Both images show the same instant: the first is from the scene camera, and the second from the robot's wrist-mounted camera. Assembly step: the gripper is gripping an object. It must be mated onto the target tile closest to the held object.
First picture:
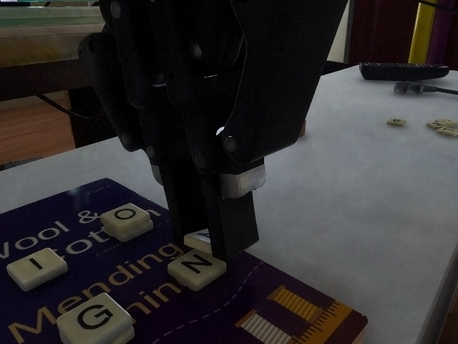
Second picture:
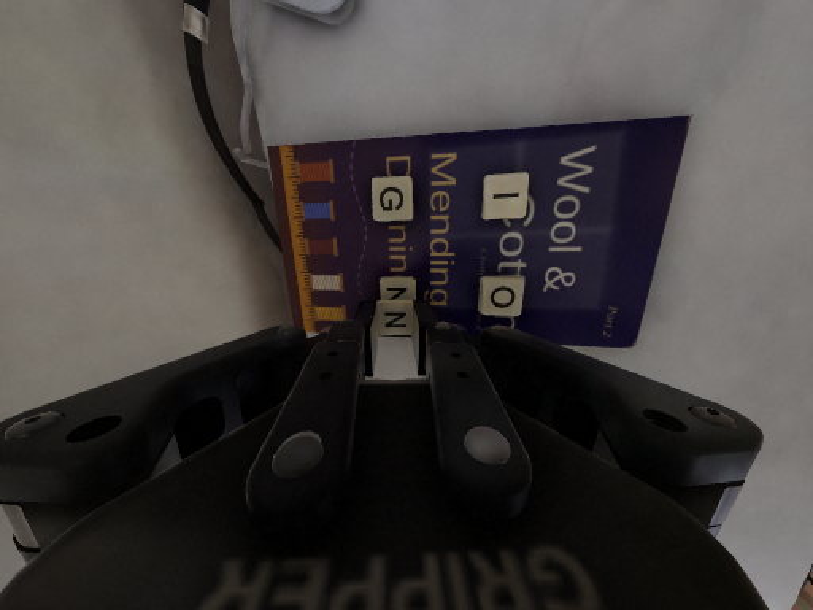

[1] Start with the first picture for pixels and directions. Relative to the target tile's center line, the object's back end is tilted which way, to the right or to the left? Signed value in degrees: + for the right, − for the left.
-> 0

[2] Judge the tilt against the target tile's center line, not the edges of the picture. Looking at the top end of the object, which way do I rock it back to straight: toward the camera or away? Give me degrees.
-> Toward the camera, 15°

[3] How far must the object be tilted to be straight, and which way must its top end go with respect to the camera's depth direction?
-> 15 degrees, top end toward the camera

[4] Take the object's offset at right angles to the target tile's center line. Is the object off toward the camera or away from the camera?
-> away from the camera

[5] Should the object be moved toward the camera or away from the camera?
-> toward the camera

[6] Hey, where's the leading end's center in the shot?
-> (212, 243)

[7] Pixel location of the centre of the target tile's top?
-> (196, 263)

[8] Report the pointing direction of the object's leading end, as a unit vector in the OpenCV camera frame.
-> [0.03, 0.99, 0.14]

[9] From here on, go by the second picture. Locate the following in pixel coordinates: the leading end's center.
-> (395, 316)

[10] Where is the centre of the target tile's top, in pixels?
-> (397, 295)

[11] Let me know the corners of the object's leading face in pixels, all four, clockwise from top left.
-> (376, 299), (414, 299), (413, 331), (377, 331)

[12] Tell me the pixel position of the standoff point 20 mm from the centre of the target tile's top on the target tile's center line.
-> (388, 306)

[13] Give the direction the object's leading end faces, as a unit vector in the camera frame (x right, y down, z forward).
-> [-0.05, -0.45, 0.89]

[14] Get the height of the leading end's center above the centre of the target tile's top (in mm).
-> 5.4

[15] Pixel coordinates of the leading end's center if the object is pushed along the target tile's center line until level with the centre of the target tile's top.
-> (397, 312)

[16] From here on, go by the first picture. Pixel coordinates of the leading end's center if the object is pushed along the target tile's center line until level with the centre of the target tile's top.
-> (213, 253)

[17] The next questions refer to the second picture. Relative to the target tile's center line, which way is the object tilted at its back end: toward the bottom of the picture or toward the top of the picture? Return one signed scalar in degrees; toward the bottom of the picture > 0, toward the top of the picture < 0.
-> 10

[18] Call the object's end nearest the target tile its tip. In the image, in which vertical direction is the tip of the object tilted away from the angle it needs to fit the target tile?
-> Up
